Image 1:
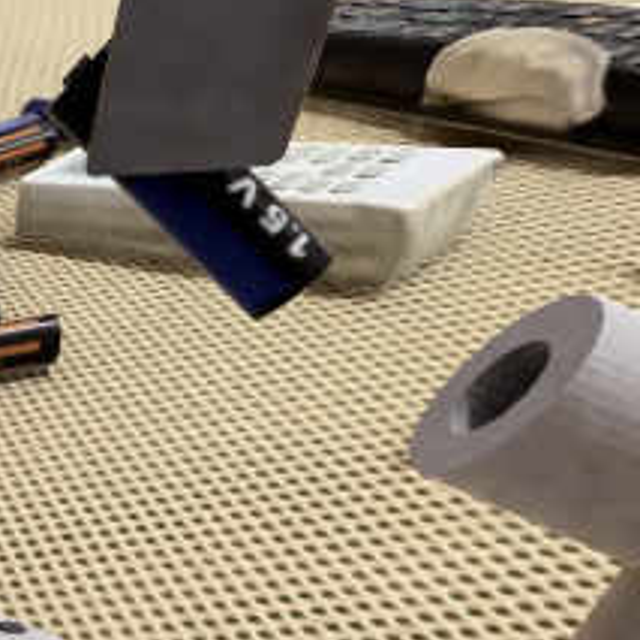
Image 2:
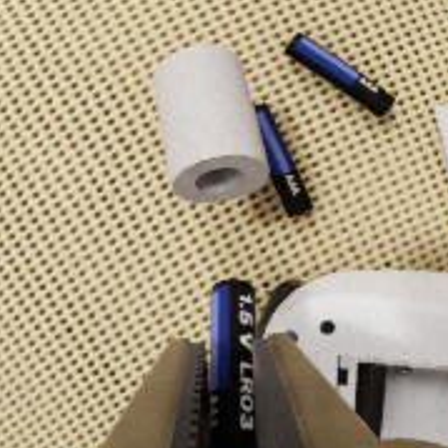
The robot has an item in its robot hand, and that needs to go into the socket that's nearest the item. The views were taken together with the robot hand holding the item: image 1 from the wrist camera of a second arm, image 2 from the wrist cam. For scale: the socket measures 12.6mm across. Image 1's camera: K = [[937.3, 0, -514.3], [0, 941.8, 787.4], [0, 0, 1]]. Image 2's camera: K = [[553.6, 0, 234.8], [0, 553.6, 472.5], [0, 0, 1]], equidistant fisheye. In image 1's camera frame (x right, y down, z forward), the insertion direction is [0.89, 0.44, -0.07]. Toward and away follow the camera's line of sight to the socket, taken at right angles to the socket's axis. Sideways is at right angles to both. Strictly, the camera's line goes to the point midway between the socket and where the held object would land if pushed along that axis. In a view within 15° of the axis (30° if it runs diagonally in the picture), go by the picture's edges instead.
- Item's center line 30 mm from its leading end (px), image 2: (233, 408)
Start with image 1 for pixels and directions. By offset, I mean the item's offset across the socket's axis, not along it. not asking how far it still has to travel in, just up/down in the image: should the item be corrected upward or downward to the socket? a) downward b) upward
a
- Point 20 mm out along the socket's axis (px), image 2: (235, 251)
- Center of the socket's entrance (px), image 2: (220, 180)
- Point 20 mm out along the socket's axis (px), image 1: (358, 328)
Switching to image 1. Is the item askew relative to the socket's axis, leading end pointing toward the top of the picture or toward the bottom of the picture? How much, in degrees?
Down, 16.8°
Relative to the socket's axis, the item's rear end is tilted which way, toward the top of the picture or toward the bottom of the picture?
Up
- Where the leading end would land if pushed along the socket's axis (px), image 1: (497, 377)
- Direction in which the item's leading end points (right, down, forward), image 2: [0.00, -0.97, 0.23]
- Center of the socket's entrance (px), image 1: (498, 387)
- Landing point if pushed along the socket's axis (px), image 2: (211, 181)
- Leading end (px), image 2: (233, 288)
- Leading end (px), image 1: (294, 290)
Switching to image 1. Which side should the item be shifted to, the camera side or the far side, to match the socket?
The camera side, 2 mm.
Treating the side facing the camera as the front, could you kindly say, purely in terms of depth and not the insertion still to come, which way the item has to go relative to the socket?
Toward the front
